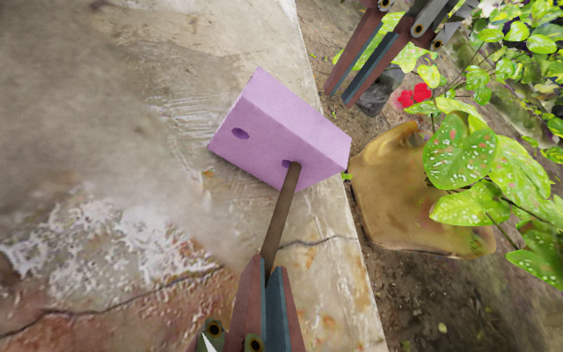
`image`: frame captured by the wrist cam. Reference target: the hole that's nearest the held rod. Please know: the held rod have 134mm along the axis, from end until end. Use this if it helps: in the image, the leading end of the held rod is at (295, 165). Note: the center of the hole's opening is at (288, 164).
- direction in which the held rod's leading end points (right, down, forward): [0.26, -0.74, 0.62]
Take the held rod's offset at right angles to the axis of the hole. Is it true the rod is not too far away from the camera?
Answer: Yes
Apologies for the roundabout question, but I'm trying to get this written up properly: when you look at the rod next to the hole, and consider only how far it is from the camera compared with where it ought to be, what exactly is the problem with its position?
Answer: It's too close to the camera
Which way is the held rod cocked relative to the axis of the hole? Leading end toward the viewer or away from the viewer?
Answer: away
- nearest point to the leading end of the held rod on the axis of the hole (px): (288, 165)
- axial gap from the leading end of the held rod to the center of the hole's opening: 1 mm
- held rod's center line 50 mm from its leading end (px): (283, 206)
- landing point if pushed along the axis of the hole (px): (296, 164)
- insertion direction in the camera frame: [0.28, -0.81, 0.51]
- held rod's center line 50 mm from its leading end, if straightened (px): (282, 209)
